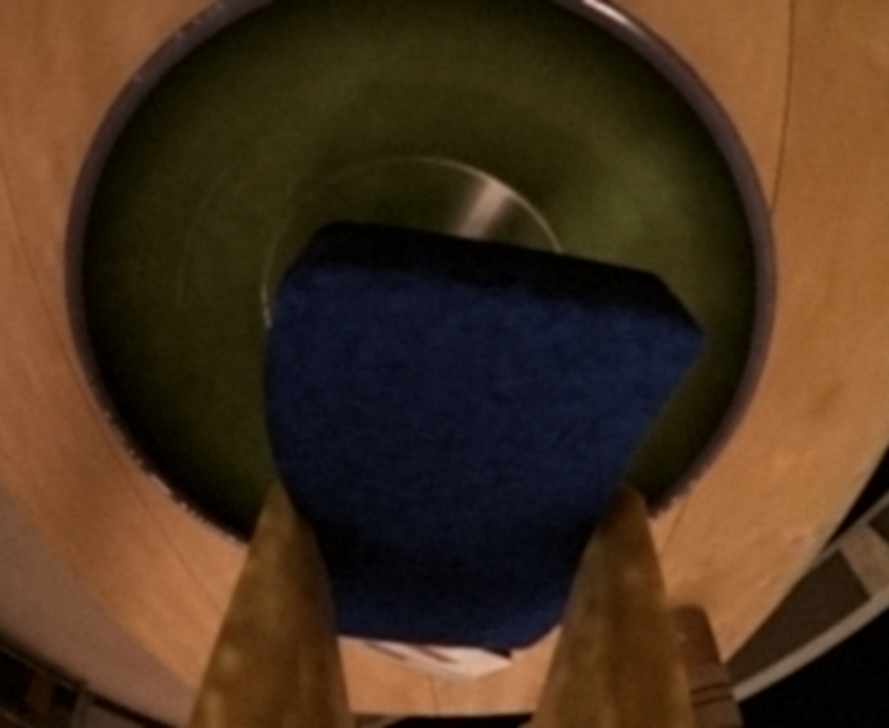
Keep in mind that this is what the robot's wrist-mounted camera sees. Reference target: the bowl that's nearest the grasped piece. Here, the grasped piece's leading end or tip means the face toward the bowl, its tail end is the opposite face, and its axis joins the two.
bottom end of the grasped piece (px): [453, 469]
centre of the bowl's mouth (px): [404, 392]
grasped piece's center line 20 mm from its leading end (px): [454, 537]
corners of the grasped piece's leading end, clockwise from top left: [283, 220], [671, 256], [544, 591], [328, 579]
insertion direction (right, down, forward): [0.00, -0.55, 0.84]
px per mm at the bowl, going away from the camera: 3.1
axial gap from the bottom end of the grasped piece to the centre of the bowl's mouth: 19 mm
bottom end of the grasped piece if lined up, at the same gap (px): [397, 443]
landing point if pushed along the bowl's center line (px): [453, 417]
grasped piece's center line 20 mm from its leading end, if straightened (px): [454, 536]

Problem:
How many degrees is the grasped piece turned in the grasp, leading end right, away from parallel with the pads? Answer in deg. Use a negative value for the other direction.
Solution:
-3

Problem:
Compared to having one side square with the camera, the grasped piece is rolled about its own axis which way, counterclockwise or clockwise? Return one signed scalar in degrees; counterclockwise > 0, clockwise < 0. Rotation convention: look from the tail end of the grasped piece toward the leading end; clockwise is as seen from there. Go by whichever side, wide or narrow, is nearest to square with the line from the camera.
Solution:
-5

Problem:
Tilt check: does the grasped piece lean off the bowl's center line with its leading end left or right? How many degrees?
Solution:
0 degrees

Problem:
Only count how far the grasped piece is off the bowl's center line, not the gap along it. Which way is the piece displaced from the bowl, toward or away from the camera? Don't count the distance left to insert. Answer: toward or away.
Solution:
away

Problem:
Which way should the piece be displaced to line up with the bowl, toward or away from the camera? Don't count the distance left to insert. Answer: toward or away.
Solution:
toward
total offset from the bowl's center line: 15 mm
